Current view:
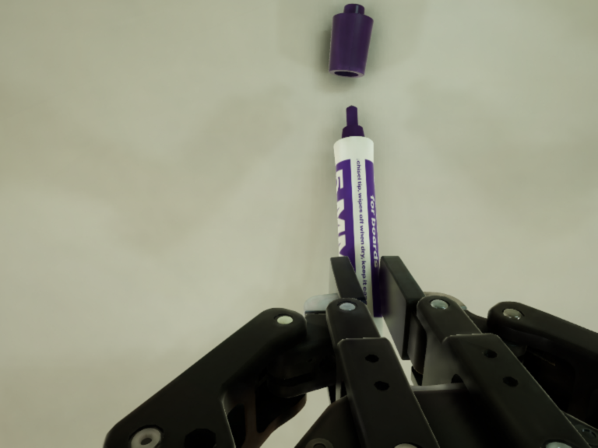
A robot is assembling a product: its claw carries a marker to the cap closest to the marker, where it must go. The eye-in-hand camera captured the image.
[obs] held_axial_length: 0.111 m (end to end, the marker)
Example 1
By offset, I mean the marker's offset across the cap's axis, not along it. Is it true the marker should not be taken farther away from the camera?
No
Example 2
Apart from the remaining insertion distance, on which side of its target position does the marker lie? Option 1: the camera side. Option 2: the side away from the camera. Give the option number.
1
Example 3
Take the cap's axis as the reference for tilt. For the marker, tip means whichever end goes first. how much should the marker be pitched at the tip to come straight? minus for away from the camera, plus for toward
+22°
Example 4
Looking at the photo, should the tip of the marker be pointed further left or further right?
It should be pointed further right.
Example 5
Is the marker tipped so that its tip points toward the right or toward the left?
Its tip points toward the left.
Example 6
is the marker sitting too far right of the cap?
yes
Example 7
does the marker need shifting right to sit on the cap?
no
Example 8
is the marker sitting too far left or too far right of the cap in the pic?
too far right
